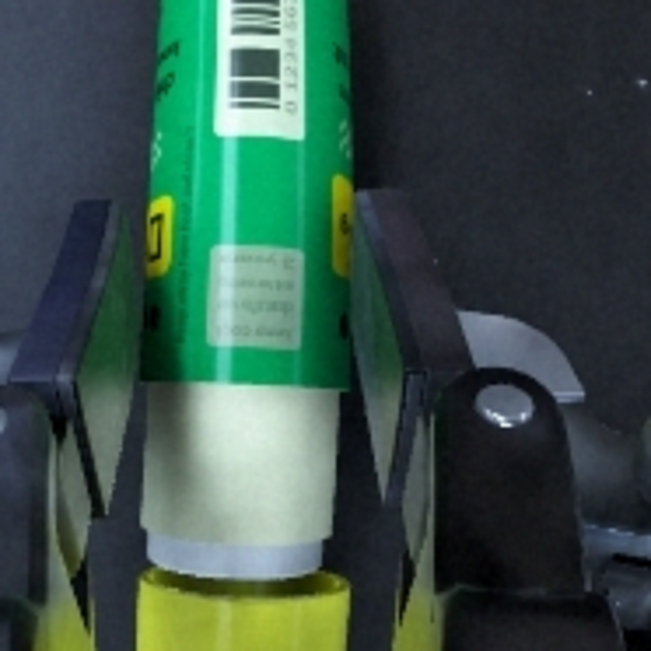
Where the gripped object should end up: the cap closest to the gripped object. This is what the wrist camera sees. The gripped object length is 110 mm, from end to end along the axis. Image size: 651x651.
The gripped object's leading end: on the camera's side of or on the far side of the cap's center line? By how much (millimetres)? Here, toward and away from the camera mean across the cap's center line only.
Unclear from this view: somewhere between 12 mm to the camera's side and 1 mm to the far side. A closer look or another angle would help.
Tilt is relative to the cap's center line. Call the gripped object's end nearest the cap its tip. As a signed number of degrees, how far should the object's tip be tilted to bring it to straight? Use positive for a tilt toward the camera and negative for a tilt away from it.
+3°
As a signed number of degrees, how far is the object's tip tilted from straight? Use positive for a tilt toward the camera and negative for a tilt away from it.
-3°
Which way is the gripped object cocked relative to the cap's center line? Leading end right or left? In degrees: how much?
1° left
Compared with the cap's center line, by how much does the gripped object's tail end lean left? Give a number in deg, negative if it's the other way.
-1
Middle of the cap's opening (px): [244, 579]
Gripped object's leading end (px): [234, 562]
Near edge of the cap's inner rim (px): [244, 597]
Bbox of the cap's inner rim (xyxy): [149, 564, 338, 597]
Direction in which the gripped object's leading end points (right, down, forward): [-0.05, 0.99, -0.14]
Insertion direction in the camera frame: [-0.05, 0.98, -0.19]
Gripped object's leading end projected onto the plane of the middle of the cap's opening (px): [233, 581]
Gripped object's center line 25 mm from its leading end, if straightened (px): [241, 388]
